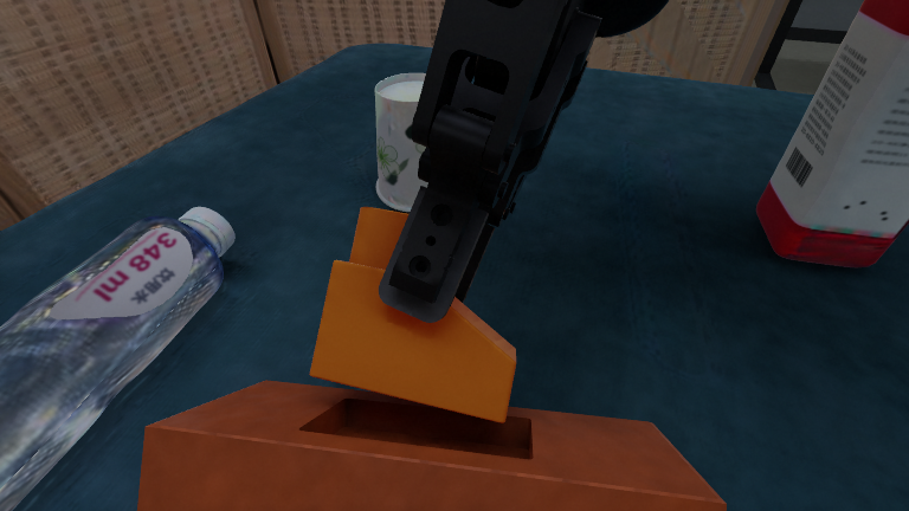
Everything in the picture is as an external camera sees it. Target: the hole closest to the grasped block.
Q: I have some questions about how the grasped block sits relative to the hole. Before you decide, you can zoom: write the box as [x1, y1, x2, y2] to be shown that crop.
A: [220, 131, 600, 511]
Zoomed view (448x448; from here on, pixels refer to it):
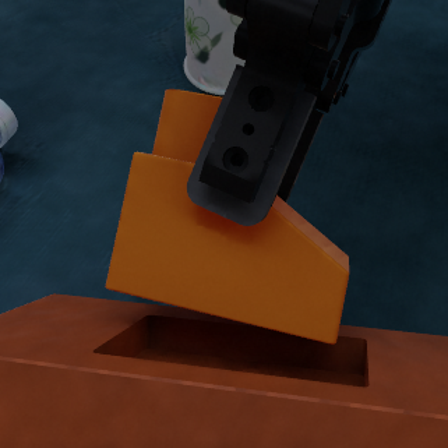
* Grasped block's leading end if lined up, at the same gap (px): (242, 317)
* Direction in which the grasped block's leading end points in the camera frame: [-0.19, 0.98, -0.05]
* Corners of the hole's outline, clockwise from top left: (90, 352), (148, 314), (366, 338), (369, 388)
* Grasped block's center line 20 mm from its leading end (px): (242, 234)
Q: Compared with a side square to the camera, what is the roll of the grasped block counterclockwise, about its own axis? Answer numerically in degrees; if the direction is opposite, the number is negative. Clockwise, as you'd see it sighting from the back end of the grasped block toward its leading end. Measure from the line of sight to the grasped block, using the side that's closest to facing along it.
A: -10
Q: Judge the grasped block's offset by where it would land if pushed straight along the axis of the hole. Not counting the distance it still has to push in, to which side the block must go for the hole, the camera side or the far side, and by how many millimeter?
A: To the camera side, 14.9 mm.
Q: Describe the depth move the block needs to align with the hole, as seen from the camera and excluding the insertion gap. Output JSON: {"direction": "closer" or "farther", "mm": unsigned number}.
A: {"direction": "closer", "mm": 14.9}
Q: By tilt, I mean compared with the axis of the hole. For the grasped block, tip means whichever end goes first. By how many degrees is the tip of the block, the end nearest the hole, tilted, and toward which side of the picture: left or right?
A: 8° to the left
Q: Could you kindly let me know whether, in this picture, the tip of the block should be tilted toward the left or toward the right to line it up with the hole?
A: The tip should be tilted toward the right.
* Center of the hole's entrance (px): (240, 345)
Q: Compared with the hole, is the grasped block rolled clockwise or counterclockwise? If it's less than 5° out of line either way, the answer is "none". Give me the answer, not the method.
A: none
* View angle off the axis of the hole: 71°
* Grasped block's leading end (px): (229, 302)
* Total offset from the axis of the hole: 15.4 mm
